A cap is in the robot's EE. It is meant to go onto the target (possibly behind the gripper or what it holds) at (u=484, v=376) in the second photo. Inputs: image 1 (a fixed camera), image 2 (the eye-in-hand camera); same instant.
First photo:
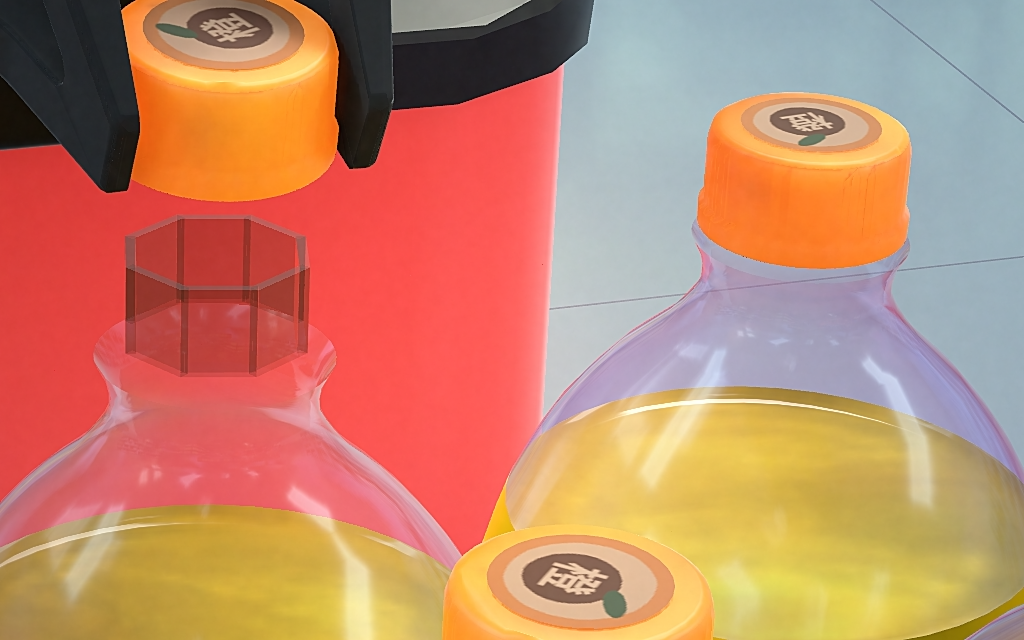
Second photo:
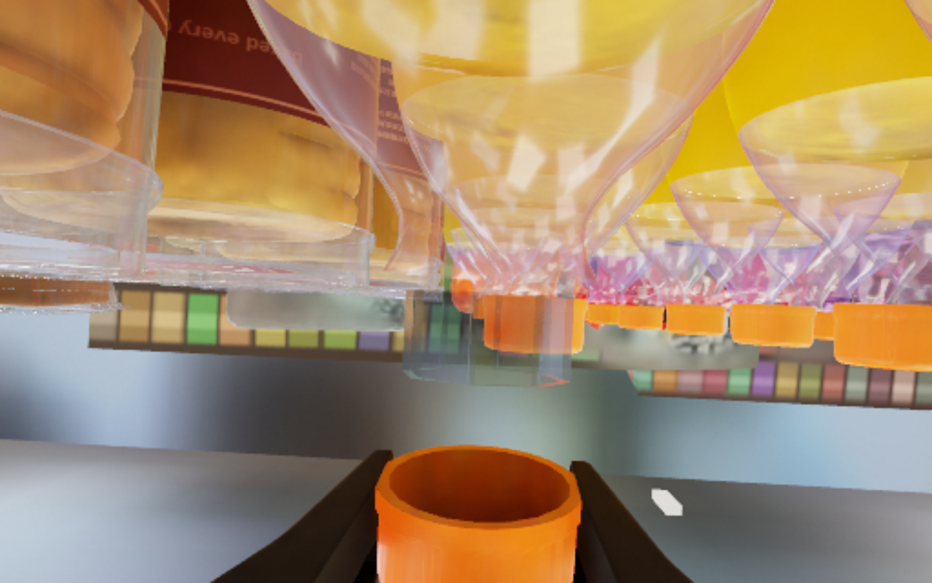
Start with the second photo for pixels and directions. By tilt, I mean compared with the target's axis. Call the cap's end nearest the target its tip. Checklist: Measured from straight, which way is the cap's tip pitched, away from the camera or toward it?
The tip is pitched 8° toward the camera.
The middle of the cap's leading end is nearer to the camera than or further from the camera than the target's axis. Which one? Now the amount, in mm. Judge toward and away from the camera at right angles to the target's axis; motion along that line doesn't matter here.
Nearer, 1 mm
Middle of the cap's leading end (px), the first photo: (217, 139)
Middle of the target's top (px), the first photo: (216, 251)
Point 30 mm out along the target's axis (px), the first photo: (220, 41)
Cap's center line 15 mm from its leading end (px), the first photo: (223, 39)
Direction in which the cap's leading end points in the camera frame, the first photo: [-0.09, 0.84, 0.54]
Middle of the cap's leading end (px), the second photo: (479, 480)
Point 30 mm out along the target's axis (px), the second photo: (474, 571)
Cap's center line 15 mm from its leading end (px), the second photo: (474, 573)
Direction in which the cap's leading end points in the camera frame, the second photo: [0.05, -0.99, -0.11]
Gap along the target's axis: 16 mm
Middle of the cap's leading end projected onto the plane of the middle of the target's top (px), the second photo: (484, 376)
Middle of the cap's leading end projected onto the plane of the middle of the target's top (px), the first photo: (215, 249)
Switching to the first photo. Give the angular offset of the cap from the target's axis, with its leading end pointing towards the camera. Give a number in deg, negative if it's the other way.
-7
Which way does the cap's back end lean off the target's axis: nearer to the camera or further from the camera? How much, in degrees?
Nearer, 7 degrees
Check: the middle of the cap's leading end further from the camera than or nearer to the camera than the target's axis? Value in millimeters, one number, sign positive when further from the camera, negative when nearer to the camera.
1
